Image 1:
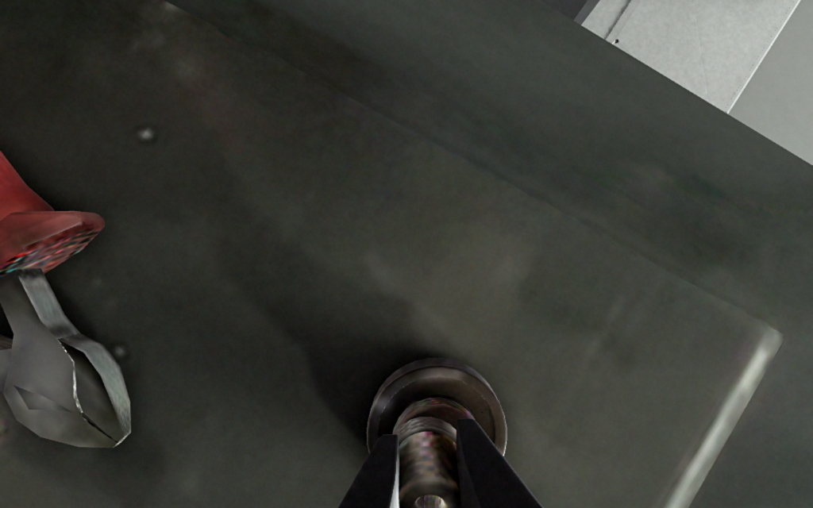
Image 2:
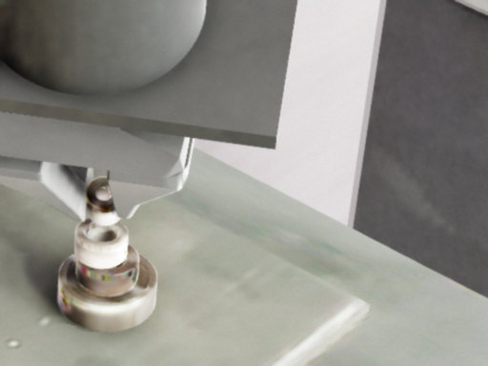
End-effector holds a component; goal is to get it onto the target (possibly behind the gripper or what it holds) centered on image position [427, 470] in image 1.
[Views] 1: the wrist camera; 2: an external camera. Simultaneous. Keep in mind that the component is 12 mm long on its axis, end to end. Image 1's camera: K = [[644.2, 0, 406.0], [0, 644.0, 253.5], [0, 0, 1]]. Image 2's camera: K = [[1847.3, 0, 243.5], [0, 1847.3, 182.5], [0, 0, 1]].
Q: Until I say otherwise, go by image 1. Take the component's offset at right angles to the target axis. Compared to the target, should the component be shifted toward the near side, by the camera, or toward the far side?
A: Toward the far side, 5 mm.

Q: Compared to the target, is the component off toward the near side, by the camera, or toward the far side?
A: Toward the near side, 5 mm.

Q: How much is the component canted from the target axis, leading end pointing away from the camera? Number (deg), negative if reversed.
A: -26
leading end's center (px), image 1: (427, 452)
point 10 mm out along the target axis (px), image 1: (428, 491)
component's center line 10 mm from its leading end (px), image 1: (430, 496)
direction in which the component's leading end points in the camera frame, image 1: [-0.01, -0.45, 0.89]
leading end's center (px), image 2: (105, 210)
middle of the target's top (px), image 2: (102, 230)
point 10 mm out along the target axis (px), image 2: (103, 203)
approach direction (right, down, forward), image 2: [-0.09, 0.82, 0.56]
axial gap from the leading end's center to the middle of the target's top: 4 mm
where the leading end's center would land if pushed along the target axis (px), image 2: (105, 221)
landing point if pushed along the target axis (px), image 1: (427, 445)
